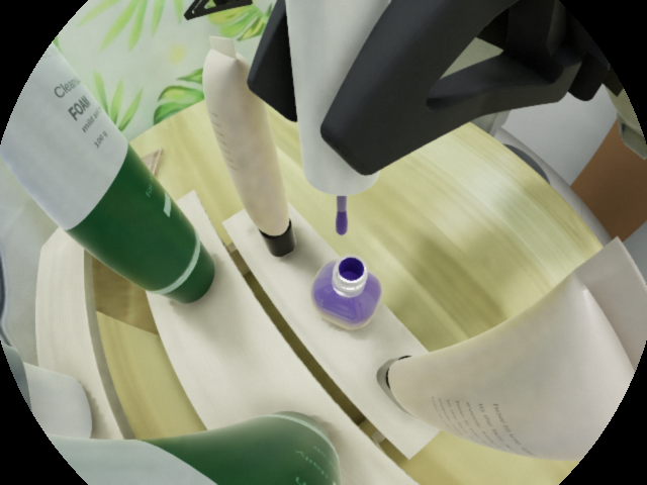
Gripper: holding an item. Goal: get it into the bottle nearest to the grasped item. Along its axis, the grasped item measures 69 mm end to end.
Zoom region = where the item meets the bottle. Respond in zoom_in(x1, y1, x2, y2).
zoom_in(260, 130, 440, 310)
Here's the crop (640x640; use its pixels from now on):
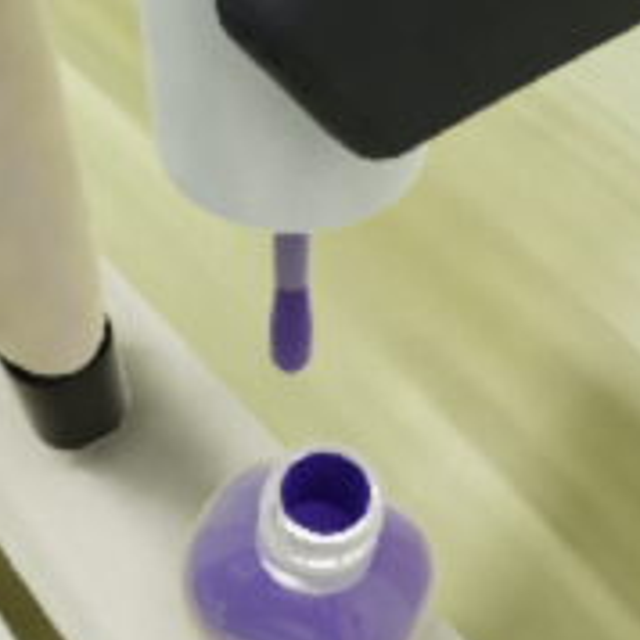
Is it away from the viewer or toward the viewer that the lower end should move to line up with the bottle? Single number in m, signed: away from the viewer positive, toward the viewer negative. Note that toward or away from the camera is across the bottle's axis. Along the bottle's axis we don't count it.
-0.007
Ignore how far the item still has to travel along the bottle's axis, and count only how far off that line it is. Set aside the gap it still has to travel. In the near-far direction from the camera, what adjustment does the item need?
Move it nearer the camera.
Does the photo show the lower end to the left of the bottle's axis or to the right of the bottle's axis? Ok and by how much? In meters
0.005 m left
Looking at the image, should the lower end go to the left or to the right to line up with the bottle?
right
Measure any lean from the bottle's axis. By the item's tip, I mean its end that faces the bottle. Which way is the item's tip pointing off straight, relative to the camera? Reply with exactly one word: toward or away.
away
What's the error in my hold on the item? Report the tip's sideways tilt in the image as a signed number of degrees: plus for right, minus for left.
2°
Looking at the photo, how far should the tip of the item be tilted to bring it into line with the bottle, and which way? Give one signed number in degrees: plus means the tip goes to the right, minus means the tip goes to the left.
-2°
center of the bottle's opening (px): (325, 492)
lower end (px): (290, 360)
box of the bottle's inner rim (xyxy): [280, 452, 369, 533]
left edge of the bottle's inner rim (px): (280, 486)
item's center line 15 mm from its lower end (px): (291, 256)
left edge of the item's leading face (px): (269, 358)
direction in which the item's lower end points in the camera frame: [0.06, 0.48, 0.87]
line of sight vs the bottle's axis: 25°
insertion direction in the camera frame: [0.02, 0.51, 0.86]
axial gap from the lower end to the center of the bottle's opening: 0.013 m
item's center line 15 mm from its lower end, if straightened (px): (298, 251)
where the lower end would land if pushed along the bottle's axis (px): (285, 428)
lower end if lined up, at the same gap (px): (337, 431)
